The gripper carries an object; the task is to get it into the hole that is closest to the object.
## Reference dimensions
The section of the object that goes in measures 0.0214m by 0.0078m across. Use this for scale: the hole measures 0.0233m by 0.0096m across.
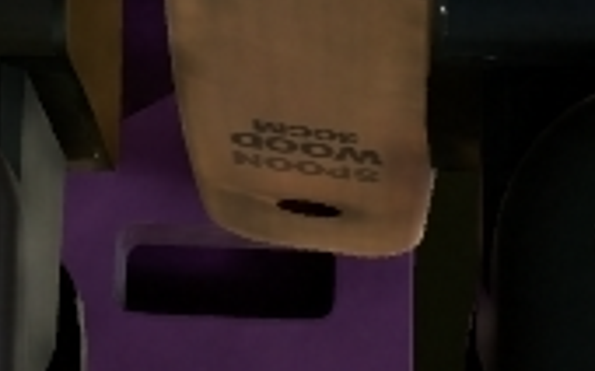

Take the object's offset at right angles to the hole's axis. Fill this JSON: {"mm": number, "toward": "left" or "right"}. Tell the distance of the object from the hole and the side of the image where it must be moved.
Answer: {"mm": 10, "toward": "left"}
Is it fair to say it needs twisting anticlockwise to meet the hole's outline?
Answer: Yes
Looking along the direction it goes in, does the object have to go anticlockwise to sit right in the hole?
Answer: Yes
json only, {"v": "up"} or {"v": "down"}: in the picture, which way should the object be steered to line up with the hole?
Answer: {"v": "down"}
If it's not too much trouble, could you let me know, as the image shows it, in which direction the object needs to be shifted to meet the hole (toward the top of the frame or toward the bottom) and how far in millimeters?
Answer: Toward the bottom of the frame, 3 mm
